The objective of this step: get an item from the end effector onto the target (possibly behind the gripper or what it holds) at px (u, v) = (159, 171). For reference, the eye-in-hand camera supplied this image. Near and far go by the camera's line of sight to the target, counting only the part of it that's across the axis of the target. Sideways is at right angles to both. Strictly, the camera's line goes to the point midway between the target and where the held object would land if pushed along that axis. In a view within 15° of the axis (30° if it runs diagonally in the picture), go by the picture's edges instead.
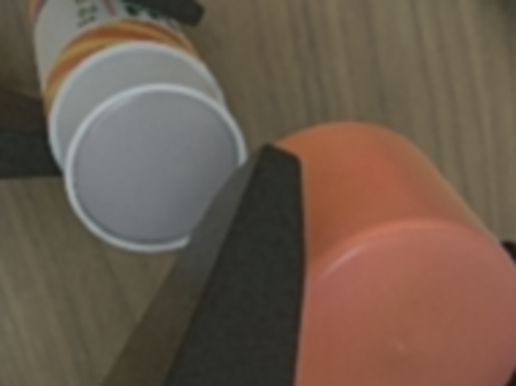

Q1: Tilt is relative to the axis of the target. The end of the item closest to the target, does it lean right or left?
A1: It leans right.
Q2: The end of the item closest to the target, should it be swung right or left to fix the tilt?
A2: It should be swung left.
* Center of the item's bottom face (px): (335, 229)
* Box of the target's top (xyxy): [65, 84, 247, 252]
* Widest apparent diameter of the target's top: 186 px
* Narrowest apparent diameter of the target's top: 165 px
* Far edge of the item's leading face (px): (378, 312)
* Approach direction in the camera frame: [-0.33, -0.36, 0.87]
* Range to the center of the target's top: 13.1 cm
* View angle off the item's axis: 32°
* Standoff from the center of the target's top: 2.55 cm
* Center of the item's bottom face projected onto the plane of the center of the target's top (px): (277, 151)
